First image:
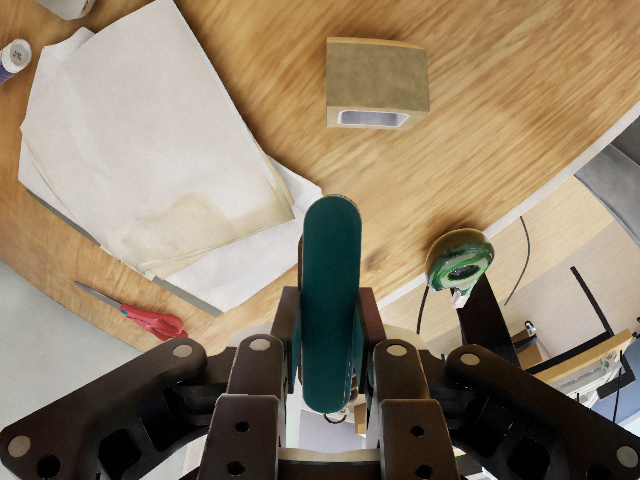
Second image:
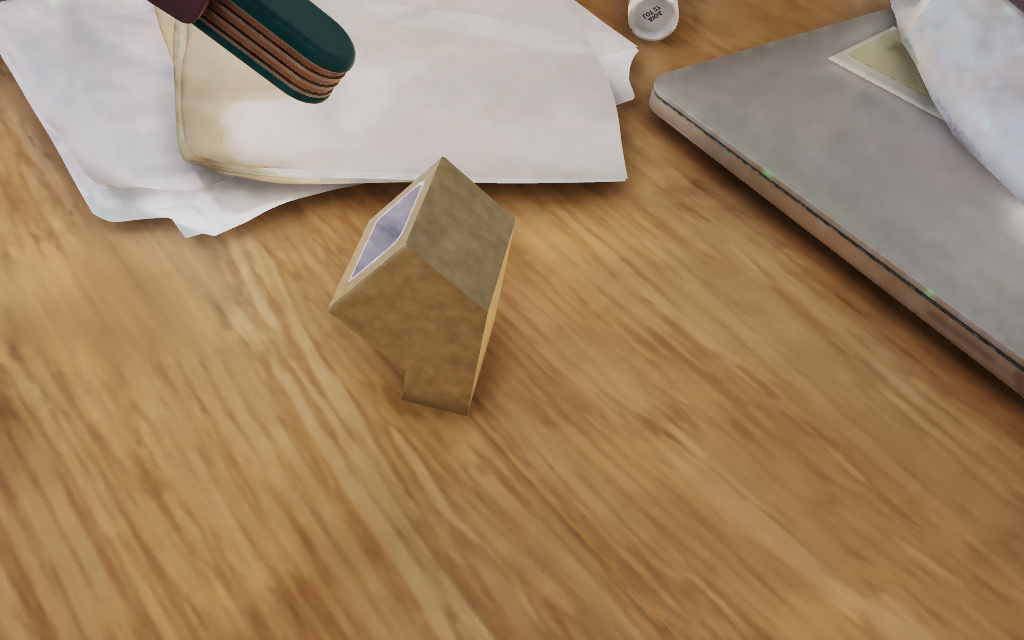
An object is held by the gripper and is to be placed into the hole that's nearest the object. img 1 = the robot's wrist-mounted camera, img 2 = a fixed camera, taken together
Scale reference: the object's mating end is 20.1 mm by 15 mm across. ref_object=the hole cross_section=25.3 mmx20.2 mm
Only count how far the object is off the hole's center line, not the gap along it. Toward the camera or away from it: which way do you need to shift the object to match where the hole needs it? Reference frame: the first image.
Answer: Away

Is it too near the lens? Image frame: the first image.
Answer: Yes

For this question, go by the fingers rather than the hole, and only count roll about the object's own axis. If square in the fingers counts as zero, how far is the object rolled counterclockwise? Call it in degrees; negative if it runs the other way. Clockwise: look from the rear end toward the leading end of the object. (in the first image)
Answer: 5

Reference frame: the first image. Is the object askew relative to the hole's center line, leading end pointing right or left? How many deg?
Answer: 0°

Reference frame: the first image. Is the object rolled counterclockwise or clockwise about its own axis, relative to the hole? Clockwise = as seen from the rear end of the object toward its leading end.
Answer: counterclockwise

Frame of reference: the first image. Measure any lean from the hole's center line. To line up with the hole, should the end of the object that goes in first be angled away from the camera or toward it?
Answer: away

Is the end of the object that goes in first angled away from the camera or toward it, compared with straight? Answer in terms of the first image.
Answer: toward
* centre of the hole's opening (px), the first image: (372, 118)
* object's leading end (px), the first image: (334, 194)
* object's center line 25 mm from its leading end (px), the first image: (332, 264)
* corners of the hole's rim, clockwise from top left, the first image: (342, 110), (408, 114), (397, 126), (339, 123)
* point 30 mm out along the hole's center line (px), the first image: (371, 191)
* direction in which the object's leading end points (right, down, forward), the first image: [0.01, -0.98, -0.19]
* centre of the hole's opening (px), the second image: (387, 229)
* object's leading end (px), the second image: (341, 80)
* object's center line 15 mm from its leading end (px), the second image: (291, 41)
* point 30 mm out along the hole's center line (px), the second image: (294, 152)
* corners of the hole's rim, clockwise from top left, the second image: (377, 220), (424, 180), (398, 239), (350, 279)
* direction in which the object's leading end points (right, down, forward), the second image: [0.77, 0.56, 0.32]
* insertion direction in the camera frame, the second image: [0.72, 0.59, 0.36]
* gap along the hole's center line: 32 mm
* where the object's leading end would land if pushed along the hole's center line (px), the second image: (438, 163)
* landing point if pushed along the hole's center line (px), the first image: (335, 106)
